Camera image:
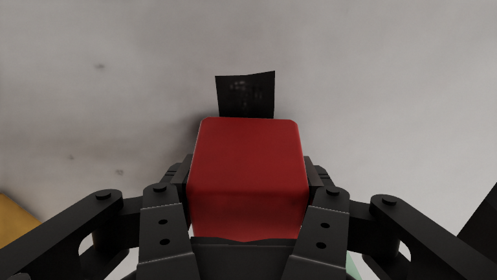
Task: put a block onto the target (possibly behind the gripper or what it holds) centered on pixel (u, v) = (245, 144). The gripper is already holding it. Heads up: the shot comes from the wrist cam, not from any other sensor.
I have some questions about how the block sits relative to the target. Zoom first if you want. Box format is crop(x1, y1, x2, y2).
crop(150, 10, 420, 280)
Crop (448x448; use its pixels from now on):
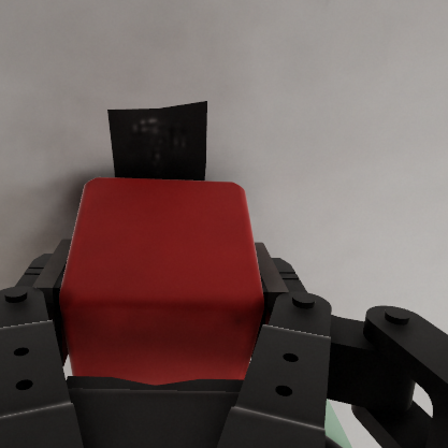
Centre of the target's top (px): (158, 222)
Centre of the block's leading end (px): (162, 233)
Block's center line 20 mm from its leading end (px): (161, 279)
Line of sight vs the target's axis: 38.4°
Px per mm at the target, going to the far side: 2.3
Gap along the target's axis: 6.7 mm
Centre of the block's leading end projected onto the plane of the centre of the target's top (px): (159, 221)
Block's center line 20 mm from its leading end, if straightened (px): (174, 274)
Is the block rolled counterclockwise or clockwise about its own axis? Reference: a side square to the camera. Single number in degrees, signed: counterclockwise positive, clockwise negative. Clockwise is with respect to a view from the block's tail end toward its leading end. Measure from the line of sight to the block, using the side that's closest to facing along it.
-0.6
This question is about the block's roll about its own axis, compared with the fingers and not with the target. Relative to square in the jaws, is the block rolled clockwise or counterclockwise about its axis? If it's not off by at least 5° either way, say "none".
none
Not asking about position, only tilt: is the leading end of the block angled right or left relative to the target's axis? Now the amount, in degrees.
11.6° right
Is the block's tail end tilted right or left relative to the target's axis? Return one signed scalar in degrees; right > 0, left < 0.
-11.6
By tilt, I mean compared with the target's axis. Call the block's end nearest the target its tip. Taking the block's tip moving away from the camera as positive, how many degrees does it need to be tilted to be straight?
2.5°
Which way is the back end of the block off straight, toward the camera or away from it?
Away from the camera, by 2.5°.
